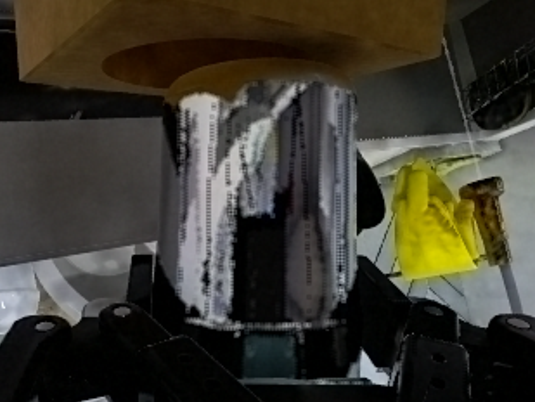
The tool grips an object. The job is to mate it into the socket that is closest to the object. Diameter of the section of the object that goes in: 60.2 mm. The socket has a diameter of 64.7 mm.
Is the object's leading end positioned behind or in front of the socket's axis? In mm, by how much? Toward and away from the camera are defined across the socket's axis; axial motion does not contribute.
Can't tell exactly from this view: probably between 3.0 mm in front and 7.0 mm behind. A closer look or another angle would help.
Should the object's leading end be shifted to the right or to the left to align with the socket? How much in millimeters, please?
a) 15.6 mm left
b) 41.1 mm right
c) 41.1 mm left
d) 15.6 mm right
a
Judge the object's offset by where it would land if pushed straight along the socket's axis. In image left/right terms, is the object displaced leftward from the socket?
No
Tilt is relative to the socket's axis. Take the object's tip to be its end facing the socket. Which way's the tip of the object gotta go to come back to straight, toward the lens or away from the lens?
Toward
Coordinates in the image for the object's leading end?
(257, 84)
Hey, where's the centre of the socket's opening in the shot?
(206, 69)
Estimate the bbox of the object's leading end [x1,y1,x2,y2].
[170, 54, 350, 106]
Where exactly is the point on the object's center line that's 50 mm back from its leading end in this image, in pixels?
(253, 248)
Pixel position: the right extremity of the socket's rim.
(313, 66)
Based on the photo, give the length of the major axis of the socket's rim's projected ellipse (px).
214 px
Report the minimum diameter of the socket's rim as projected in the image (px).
52 px
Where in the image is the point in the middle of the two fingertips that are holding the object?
(242, 272)
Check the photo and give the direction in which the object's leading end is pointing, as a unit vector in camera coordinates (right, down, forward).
[0.00, -0.99, -0.13]
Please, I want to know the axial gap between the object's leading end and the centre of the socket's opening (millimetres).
4.8 mm
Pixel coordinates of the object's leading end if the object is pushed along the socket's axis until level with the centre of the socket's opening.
(257, 68)
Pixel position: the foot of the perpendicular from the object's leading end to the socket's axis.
(206, 86)
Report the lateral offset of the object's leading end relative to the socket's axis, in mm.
15.6 mm
